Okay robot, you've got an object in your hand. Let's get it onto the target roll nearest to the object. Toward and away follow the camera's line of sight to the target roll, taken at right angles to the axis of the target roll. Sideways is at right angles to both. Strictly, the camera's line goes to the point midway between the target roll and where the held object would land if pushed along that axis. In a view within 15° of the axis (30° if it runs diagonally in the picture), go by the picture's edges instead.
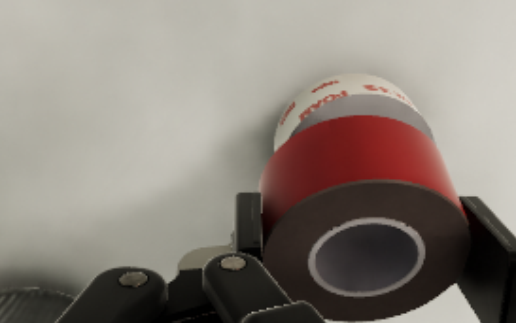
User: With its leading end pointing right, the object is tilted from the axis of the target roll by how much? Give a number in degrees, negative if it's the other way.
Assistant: 8
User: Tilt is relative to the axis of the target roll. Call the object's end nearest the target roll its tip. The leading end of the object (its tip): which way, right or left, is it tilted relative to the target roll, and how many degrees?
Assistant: Right, 8°
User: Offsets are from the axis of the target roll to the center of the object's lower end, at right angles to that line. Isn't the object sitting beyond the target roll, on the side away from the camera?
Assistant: Yes
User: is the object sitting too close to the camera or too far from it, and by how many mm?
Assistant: too far from the camera, 2.4 mm
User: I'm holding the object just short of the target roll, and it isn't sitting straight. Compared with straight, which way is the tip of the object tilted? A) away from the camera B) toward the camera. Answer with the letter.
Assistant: B
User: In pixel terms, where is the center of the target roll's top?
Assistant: (358, 167)
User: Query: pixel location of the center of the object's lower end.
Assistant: (353, 190)
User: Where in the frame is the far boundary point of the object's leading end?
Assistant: (381, 248)
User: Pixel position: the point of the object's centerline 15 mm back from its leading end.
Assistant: (361, 229)
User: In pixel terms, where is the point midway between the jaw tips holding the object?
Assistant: (354, 220)
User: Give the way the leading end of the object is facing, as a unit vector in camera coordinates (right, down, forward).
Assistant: [-0.04, -0.60, 0.80]
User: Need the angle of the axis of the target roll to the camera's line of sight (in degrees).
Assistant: 32
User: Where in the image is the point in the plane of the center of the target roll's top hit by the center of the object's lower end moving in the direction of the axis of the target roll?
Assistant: (348, 179)
